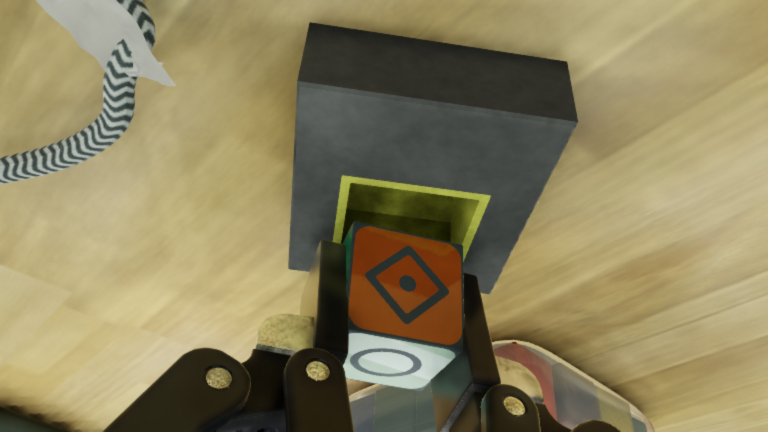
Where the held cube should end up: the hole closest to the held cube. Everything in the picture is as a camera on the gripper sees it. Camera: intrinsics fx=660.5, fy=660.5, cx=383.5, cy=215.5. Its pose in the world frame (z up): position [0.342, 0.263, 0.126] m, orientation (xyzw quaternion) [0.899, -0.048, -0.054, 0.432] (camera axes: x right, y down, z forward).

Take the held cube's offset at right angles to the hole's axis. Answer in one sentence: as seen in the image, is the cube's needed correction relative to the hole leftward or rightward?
Its needed correction is rightward.
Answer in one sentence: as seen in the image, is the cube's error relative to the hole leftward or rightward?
Its error is leftward.
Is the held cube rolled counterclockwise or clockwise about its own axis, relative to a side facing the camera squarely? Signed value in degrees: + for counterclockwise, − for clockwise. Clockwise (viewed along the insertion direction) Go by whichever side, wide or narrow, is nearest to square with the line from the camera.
-17
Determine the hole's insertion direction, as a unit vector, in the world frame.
[0.00, 0.00, -1.00]
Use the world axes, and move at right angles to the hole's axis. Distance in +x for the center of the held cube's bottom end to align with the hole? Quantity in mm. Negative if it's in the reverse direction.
+4.3
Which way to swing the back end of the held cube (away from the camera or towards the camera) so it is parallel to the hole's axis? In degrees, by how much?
3 deg towards
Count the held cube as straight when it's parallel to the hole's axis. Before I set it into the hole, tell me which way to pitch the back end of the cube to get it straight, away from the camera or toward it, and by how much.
Toward the camera by 3°
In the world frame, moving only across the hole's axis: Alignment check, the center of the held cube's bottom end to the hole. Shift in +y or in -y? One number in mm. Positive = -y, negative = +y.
-7.9
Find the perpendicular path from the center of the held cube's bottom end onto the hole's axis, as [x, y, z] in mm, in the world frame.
[4.3, 7.9, 0.0]
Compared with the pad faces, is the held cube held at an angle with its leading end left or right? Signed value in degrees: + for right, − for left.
-1
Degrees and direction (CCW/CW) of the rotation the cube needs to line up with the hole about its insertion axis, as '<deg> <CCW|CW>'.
10 CCW
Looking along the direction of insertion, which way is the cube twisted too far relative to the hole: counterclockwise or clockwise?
clockwise
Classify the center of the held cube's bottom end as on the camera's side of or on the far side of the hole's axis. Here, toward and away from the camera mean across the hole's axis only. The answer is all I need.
far side
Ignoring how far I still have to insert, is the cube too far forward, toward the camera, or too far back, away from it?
It's too far back.
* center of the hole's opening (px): (404, 230)
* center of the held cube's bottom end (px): (391, 260)
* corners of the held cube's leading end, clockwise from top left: (353, 220), (463, 244), (423, 294), (326, 274)
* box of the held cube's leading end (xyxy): [326, 220, 463, 294]
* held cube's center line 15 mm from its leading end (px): (388, 310)
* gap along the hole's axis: 3.9 mm
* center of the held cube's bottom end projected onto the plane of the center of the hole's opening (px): (392, 248)
